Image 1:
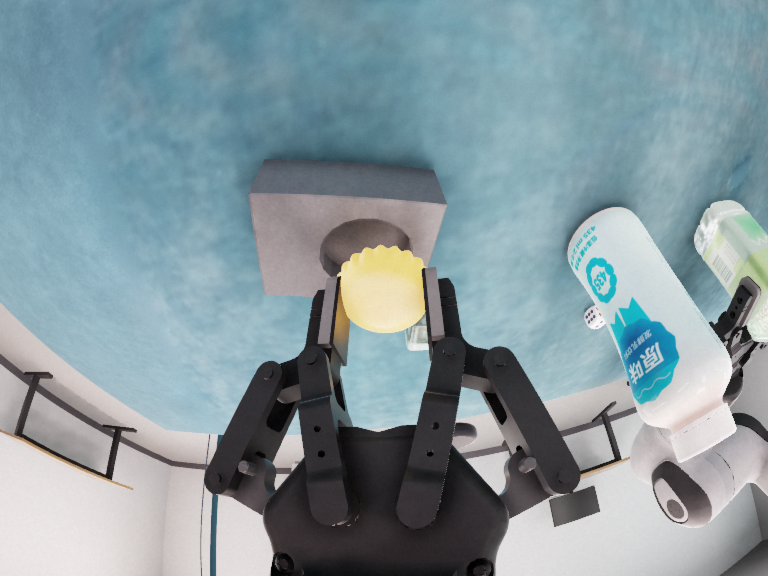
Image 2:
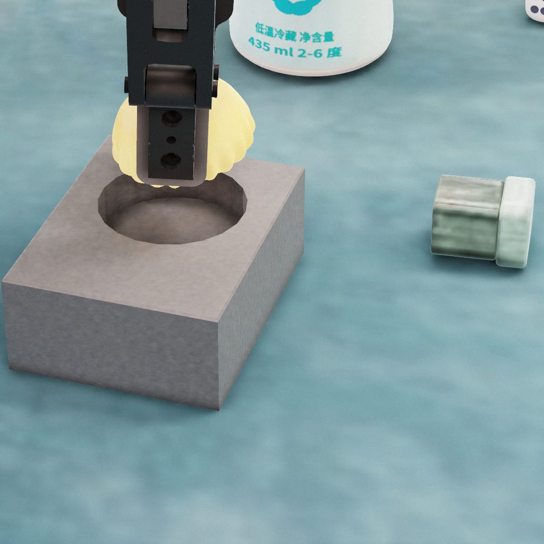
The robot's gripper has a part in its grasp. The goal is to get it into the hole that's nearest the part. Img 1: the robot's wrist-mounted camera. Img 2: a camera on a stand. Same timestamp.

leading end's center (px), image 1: (385, 281)
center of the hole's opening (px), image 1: (366, 256)
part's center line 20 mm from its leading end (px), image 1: (383, 309)
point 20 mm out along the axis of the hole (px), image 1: (367, 284)
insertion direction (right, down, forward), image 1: [-0.07, -0.75, 0.66]
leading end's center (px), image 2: (186, 149)
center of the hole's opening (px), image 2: (172, 202)
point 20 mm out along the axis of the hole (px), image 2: (170, 150)
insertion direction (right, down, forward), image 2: [0.00, 0.82, 0.57]
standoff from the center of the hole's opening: 15.5 mm
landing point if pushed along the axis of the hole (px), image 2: (187, 189)
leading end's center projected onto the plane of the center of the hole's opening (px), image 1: (383, 260)
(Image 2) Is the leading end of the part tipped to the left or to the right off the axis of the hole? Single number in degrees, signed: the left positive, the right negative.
-10
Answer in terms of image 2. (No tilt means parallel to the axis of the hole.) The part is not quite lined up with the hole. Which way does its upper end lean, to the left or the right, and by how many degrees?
To the left, 10°
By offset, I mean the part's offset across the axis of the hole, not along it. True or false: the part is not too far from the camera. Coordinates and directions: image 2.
False
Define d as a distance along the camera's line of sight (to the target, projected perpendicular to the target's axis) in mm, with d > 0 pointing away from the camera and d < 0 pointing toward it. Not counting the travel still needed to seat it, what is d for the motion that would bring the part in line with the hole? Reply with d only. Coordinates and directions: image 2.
-7.8
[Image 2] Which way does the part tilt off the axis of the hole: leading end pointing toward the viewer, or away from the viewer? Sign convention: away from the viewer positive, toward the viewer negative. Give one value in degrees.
4
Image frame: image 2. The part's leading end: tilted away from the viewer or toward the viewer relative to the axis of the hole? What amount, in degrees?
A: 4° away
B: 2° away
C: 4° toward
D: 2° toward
A
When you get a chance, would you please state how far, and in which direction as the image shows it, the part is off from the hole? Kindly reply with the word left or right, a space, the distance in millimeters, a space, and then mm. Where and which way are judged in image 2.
right 5.0 mm
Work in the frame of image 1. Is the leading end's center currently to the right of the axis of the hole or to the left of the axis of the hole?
right
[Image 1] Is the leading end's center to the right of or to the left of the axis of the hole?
right
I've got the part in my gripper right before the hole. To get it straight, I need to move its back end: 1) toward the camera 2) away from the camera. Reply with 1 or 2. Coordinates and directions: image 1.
2
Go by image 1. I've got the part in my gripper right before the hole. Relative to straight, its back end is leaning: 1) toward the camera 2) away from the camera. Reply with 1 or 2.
1
